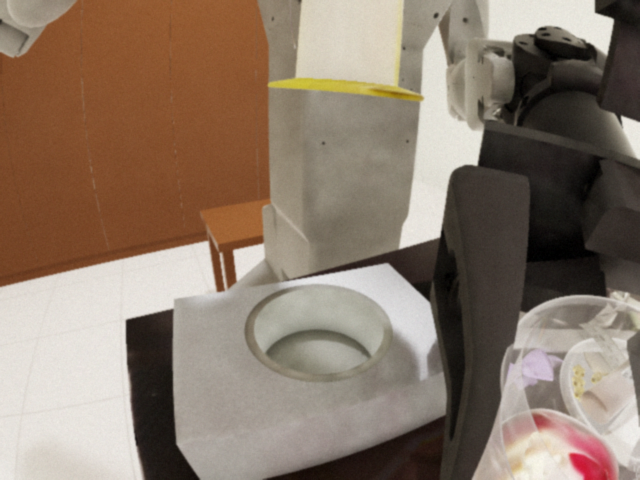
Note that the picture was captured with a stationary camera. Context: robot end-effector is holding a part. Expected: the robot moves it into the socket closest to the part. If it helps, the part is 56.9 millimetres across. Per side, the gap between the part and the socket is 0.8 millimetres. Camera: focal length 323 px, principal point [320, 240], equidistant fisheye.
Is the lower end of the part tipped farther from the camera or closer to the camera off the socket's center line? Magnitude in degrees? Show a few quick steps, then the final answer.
If it were straight, the part would be seen about 91° from end-on
It's seen about 89° from end-on
Its top leans 91 - 89 = 2° closer to the camera, so its lower end points farther from the camera
=> 2 deg farther

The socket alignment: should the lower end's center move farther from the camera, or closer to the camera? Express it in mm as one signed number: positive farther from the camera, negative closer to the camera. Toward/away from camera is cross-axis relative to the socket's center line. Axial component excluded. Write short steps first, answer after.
Lower end at [345, 91], socket at [318, 324]
Gap along the axis ≈ 97.8 mm
Pushed straight in, it lands at [335, 310]
Its miss has a component of 15.2 px farther from the camera
Scale that way ≈ 1.36 px/mm
Offset = 15.2 / 1.36 = 11.2 mm
=> -11.2

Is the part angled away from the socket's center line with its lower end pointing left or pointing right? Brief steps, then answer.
Lower end at [345, 91]
30 mm back along its center line: [352, 14]
If it were straight, that would be at [348, 14]
The difference has a component of 4.5 px right
At about 2.79 px/mm, that's 4.5 / 2.79 = 1.6 mm
Its top leans asin(1.6 / 30) = 3° that way, so its lower end points left
=> Left
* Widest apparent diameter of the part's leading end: 157 px
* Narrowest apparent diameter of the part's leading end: 4 px
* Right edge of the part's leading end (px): [421, 101]
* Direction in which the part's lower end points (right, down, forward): [-0.07, 0.89, 0.46]
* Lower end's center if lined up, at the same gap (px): [325, 90]
